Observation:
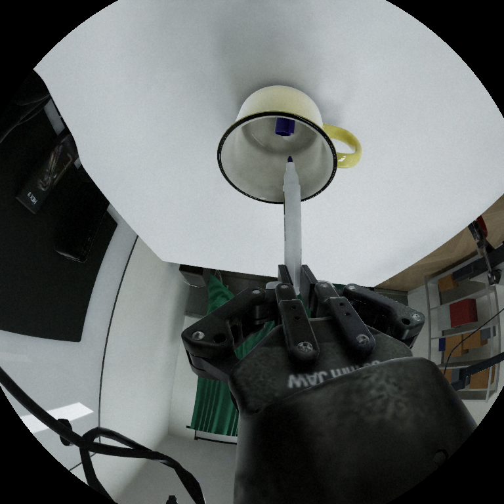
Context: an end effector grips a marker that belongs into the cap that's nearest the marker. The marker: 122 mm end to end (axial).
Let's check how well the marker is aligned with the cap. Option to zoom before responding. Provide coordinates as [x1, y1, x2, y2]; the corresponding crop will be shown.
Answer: [250, 110, 350, 210]
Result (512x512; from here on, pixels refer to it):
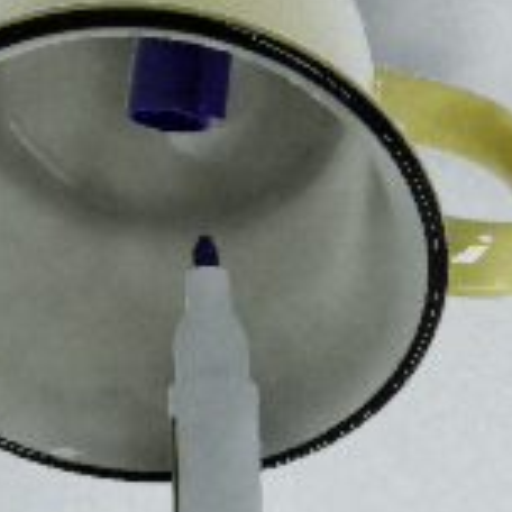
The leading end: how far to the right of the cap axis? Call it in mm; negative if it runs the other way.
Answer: +9.1
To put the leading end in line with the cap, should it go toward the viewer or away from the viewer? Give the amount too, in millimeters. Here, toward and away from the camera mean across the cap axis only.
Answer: 5.3 mm away
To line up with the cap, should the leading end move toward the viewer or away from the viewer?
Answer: Away
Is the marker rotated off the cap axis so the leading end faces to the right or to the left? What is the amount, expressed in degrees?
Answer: 10° left
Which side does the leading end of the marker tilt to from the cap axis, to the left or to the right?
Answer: Left
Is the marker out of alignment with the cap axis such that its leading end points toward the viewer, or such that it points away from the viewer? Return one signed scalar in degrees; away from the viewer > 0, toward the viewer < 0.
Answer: +14
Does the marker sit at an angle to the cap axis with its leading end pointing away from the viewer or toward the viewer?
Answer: Away
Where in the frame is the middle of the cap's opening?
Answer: (167, 121)
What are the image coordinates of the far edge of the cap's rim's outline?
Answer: (167, 131)
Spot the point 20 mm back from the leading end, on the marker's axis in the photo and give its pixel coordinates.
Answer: (210, 340)
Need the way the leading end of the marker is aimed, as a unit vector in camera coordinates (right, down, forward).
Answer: [-0.01, -1.00, -0.06]
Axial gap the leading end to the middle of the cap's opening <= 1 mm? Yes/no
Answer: No
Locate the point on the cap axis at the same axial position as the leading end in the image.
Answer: (152, 232)
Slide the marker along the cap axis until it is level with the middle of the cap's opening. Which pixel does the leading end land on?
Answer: (219, 120)
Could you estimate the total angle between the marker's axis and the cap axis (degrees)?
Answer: 17
